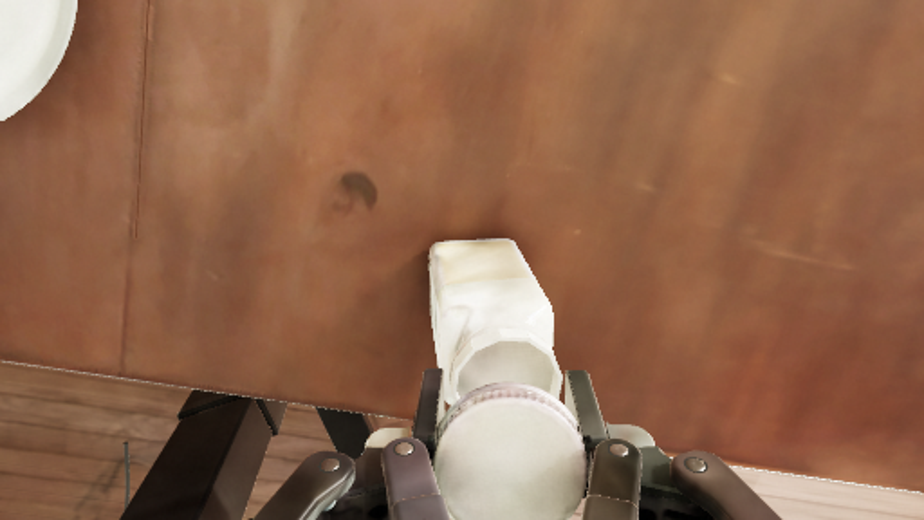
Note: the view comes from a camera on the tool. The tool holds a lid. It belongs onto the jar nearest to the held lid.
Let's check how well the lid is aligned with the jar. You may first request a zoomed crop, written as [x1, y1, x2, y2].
[340, 260, 600, 520]
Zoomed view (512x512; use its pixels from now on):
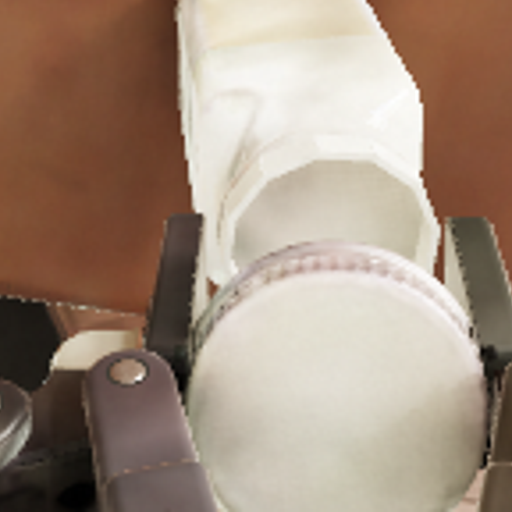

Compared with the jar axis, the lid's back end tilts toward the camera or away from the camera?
toward

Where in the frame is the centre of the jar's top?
(331, 249)

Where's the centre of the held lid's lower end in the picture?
(332, 387)

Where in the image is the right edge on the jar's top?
(437, 219)

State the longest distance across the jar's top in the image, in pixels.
219 px

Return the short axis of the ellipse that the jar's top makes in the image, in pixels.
189 px

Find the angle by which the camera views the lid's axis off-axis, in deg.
23 degrees

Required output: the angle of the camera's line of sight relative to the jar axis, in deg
32 degrees

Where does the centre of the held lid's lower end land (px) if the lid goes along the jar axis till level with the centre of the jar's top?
(298, 255)
